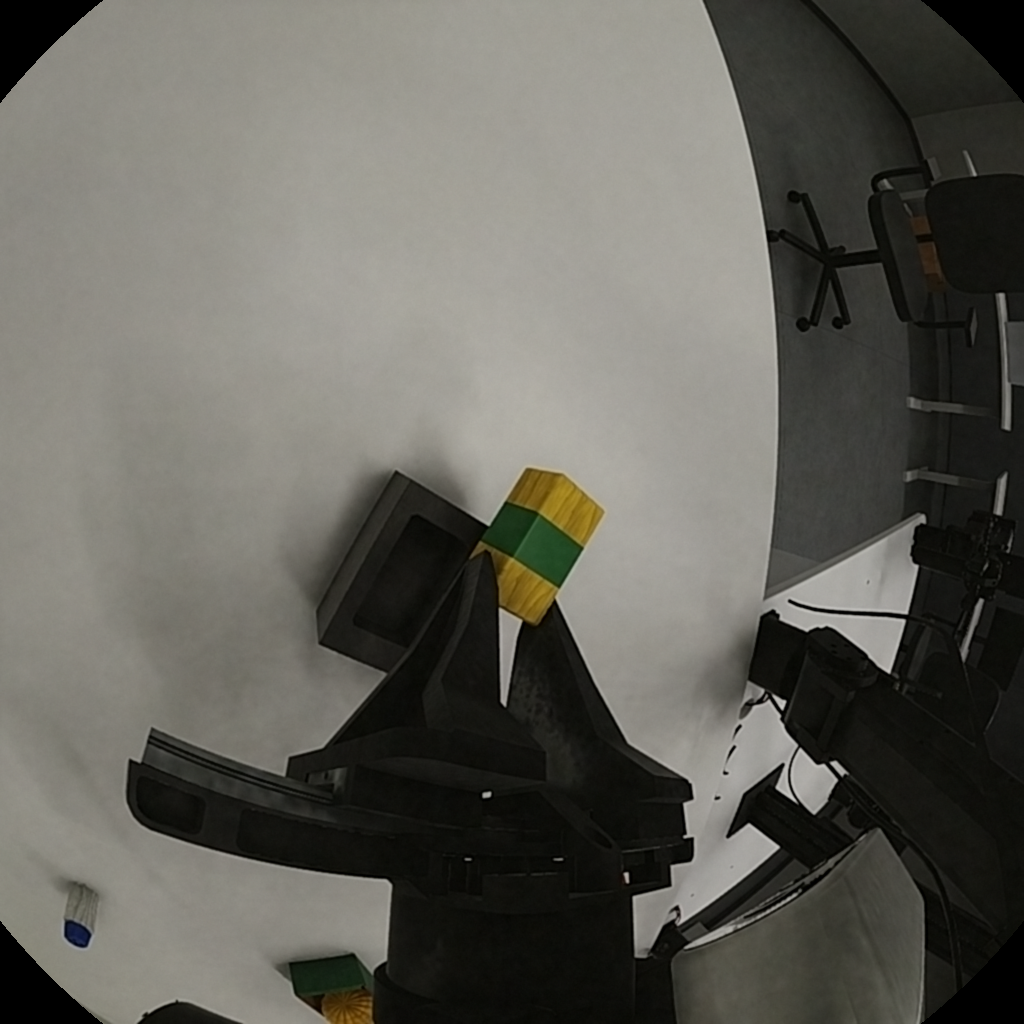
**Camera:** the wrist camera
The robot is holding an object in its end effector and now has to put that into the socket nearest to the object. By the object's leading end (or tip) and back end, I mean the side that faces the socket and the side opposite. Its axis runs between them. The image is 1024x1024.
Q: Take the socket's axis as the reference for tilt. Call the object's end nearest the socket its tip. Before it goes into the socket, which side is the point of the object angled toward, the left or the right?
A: It's angled toward the left.
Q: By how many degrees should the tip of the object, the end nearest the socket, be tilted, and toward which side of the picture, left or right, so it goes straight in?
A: 5° to the right
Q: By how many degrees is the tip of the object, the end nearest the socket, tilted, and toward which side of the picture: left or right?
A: 5° to the left
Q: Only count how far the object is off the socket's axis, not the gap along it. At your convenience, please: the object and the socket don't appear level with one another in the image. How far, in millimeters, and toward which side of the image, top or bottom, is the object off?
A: Toward the top, 16.5 mm
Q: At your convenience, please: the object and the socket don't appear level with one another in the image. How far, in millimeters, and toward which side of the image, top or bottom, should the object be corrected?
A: Toward the bottom, 16.5 mm
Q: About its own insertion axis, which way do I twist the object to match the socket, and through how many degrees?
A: Counterclockwise, through 3 degrees.
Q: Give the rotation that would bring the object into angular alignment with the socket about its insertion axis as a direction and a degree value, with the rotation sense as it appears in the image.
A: anticlockwise 3 deg
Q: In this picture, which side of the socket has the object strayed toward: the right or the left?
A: It has strayed toward the right.
